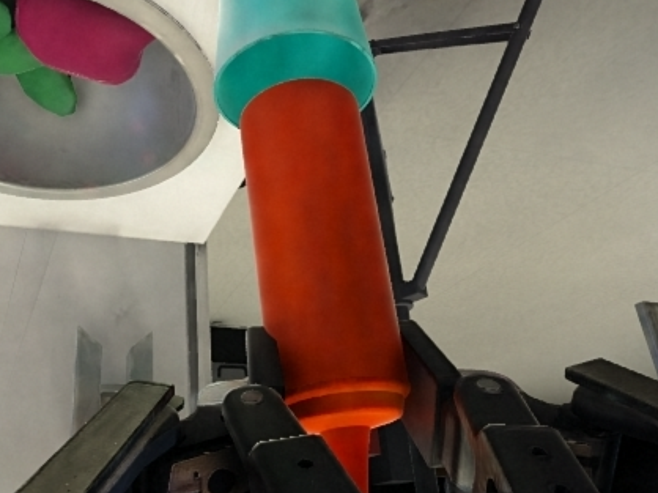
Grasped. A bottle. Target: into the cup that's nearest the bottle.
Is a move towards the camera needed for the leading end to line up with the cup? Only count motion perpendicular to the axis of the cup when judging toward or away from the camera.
Yes
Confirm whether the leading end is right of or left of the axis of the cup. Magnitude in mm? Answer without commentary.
0.3 mm right
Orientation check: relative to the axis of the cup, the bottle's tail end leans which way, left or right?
Right
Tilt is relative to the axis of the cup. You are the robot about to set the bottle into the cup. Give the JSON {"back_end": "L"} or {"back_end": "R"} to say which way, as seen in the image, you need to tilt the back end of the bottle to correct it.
{"back_end": "L"}
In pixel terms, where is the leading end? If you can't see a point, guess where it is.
(298, 116)
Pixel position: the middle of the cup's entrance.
(294, 91)
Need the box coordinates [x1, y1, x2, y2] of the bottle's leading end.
[239, 75, 357, 151]
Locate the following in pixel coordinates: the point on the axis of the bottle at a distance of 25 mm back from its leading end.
(308, 188)
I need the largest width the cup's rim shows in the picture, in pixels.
158
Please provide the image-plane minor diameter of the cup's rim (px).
102
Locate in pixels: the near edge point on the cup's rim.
(288, 34)
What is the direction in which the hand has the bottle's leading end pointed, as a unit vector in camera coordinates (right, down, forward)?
[-0.09, -0.93, 0.37]
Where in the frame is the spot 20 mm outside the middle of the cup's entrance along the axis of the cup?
(300, 148)
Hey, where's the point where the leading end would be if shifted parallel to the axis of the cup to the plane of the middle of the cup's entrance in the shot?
(296, 100)
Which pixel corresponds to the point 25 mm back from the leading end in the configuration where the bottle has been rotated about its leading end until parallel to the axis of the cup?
(306, 189)
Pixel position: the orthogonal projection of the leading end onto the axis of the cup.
(296, 107)
